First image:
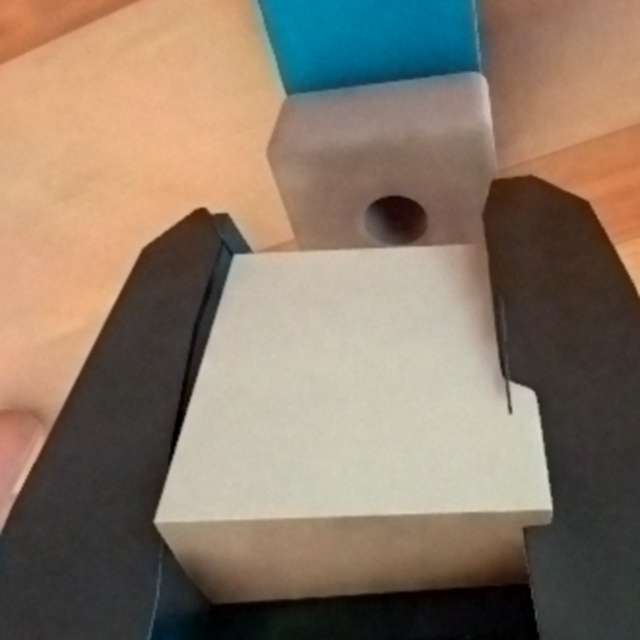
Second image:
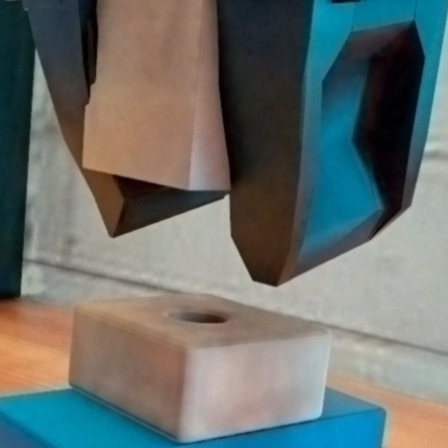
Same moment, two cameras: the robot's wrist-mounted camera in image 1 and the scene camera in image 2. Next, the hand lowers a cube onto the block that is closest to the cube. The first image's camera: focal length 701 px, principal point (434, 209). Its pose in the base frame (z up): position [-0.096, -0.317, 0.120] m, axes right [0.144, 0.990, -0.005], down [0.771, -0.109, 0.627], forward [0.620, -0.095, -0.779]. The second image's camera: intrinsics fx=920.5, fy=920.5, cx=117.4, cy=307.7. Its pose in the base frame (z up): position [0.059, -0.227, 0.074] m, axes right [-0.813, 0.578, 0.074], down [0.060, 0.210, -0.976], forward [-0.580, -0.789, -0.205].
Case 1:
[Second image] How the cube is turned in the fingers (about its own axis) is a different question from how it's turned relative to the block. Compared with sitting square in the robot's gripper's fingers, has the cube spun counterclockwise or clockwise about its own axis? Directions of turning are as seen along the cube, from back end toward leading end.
clockwise

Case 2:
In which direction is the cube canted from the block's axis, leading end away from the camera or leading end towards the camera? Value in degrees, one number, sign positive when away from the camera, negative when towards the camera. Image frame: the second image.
1

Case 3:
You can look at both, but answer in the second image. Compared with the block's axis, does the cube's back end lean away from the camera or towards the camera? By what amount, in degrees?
1° towards

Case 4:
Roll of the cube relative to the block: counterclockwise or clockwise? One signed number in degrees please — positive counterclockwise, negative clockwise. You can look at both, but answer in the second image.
-6

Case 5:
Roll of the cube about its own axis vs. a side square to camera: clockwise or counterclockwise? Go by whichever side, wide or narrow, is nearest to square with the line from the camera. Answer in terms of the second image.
counterclockwise

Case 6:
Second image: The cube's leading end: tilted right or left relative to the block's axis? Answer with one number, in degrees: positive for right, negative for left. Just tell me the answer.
1
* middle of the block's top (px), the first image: (394, 221)
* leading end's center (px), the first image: (386, 336)
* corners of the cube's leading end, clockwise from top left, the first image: (233, 253), (515, 241), (509, 403), (284, 411)
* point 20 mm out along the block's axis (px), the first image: (385, 329)
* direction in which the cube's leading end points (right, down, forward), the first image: [-0.01, -0.65, 0.76]
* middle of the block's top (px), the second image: (199, 314)
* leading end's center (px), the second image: (211, 178)
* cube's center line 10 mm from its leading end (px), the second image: (217, 110)
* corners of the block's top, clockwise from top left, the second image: (67, 299), (207, 290), (339, 329), (189, 346)
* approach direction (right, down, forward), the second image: [-0.07, 0.98, 0.20]
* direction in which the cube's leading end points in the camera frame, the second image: [-0.06, 0.97, 0.23]
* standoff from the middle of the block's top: 20.9 mm
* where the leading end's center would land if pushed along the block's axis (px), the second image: (199, 314)
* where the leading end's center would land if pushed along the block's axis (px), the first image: (394, 222)
